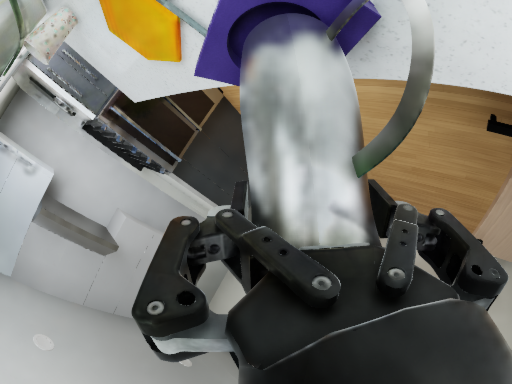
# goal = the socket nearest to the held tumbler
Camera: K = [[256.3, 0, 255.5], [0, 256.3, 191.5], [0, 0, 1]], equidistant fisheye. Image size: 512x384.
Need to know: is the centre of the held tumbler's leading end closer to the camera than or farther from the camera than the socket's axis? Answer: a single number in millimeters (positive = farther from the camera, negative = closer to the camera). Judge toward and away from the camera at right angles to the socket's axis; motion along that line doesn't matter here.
6
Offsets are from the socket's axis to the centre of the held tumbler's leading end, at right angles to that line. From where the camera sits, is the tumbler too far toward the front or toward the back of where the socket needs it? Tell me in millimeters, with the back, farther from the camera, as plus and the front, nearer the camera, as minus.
+6 mm
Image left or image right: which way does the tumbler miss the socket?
Image right
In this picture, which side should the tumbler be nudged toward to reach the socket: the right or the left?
It should be nudged toward the left.
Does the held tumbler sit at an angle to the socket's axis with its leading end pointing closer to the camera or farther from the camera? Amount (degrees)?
closer, 1 degree
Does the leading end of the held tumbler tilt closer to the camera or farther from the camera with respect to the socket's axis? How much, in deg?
closer, 1 degree
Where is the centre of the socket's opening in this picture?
[278, 45]
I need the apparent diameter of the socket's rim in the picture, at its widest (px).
101 px
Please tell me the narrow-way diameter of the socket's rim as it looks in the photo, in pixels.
79 px
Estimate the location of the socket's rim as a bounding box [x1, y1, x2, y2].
[227, 1, 327, 80]
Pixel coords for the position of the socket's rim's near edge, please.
[269, 2]
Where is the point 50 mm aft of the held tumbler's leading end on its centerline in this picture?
[297, 93]
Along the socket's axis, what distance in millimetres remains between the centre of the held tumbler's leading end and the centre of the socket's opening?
2 mm
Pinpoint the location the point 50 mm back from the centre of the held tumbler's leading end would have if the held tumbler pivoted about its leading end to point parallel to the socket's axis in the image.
[297, 92]
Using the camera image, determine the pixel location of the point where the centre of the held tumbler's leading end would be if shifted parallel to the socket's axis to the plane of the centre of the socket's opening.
[290, 49]
